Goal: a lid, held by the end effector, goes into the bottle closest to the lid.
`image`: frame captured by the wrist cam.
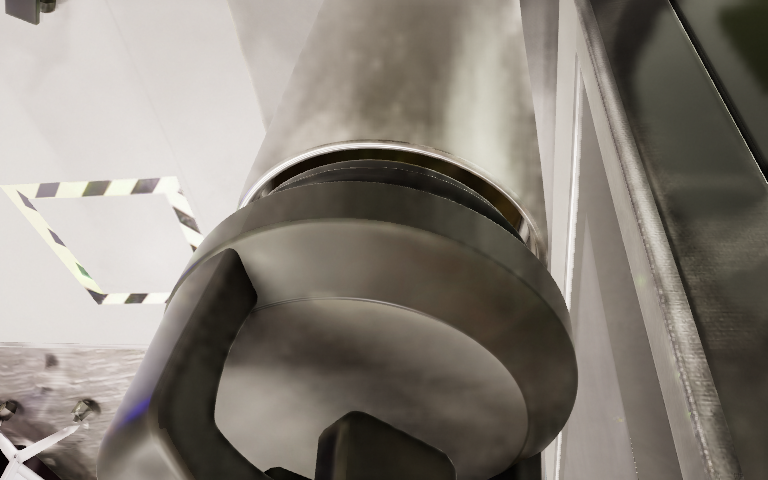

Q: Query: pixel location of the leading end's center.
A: (383, 277)

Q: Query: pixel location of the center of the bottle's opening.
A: (385, 272)

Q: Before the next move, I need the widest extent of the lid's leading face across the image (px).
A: 284 px

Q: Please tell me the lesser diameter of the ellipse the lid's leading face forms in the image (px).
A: 211 px

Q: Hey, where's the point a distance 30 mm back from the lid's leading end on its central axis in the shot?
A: (363, 388)

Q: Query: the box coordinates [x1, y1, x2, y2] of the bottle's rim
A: [238, 149, 538, 358]

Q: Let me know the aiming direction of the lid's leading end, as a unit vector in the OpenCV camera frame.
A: [0.12, -0.62, 0.77]

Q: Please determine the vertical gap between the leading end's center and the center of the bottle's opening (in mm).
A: 6.9 mm

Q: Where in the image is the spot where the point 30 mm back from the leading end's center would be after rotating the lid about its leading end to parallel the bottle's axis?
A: (365, 397)

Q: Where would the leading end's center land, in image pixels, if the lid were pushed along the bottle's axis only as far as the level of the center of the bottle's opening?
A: (387, 255)

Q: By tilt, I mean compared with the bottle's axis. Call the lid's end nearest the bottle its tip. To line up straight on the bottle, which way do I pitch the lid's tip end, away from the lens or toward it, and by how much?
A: Toward the lens, 6°

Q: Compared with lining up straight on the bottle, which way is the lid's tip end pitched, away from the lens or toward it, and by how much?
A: Away from the lens, 6°

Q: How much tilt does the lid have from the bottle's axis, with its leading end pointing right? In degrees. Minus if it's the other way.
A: 1

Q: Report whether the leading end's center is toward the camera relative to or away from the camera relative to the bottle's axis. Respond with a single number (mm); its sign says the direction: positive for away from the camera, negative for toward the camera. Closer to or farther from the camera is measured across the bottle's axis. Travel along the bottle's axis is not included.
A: -5.6

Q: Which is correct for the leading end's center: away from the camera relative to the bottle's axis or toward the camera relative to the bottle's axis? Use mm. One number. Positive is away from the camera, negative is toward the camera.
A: -5.6
